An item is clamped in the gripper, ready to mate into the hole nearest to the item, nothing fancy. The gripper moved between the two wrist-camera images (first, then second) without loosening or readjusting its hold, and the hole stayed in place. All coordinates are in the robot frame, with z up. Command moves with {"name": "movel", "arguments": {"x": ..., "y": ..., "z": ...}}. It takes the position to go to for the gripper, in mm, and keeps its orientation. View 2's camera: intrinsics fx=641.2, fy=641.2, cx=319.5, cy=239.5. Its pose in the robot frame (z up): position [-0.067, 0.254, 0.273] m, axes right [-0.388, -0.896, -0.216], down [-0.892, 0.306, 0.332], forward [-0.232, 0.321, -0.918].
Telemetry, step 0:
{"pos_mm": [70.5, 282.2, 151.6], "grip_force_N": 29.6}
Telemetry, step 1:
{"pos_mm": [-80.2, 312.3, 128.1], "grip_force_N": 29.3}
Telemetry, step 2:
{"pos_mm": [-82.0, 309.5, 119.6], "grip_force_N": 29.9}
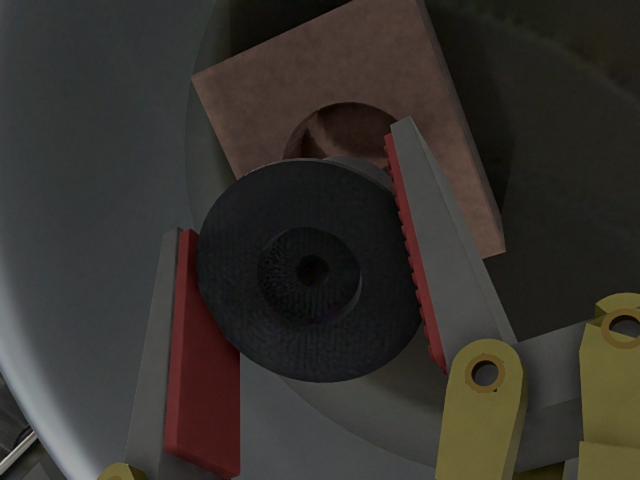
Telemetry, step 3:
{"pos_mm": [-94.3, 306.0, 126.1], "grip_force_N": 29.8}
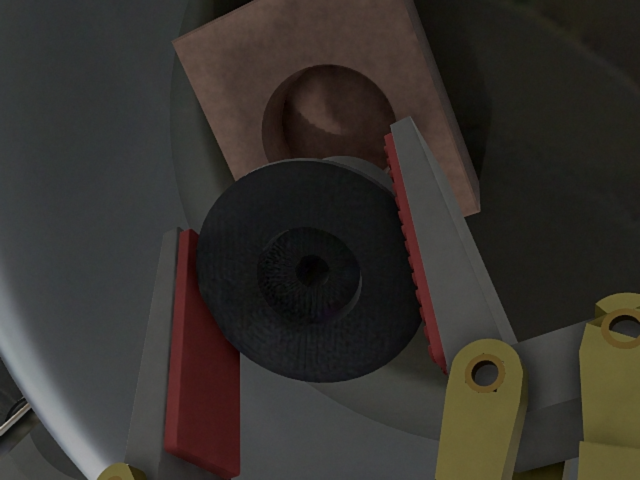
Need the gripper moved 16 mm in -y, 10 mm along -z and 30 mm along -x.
{"name": "movel", "arguments": {"x": -124.3, "y": 290.0, "z": 116.1}}
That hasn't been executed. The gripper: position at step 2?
[-82.0, 309.5, 119.6]
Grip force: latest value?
29.8 N
